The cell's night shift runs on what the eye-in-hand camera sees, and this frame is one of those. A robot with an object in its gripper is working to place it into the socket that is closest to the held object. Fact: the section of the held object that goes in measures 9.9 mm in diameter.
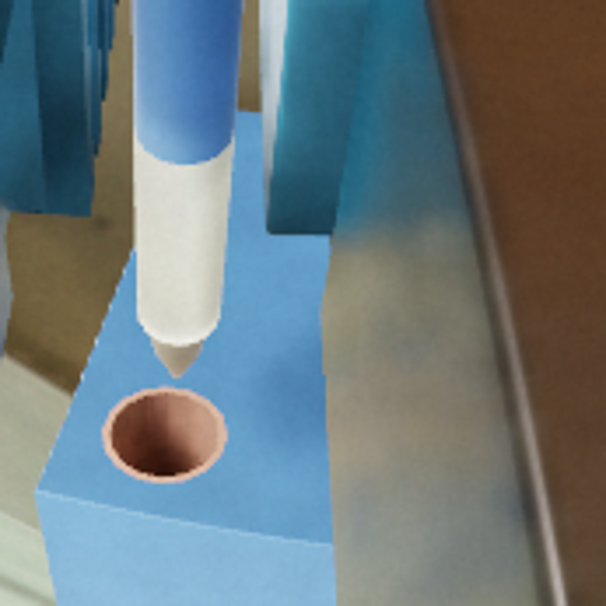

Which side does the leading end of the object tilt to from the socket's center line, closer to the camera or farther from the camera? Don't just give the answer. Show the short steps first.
If it were straight, the object would be seen about 38° from end-on
It's seen about 29° from end-on
Its back end leans 38 - 29 = 9° closer to the camera, so its leading end points farther from the camera
Answer: farther
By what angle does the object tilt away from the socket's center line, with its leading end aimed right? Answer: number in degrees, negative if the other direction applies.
-1
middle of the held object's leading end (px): [176, 375]
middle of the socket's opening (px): [164, 433]
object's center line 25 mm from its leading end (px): [179, 275]
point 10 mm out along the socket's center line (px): [163, 392]
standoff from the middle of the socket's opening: 13.8 mm
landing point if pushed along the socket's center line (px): [178, 433]
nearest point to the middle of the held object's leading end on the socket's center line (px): [162, 376]
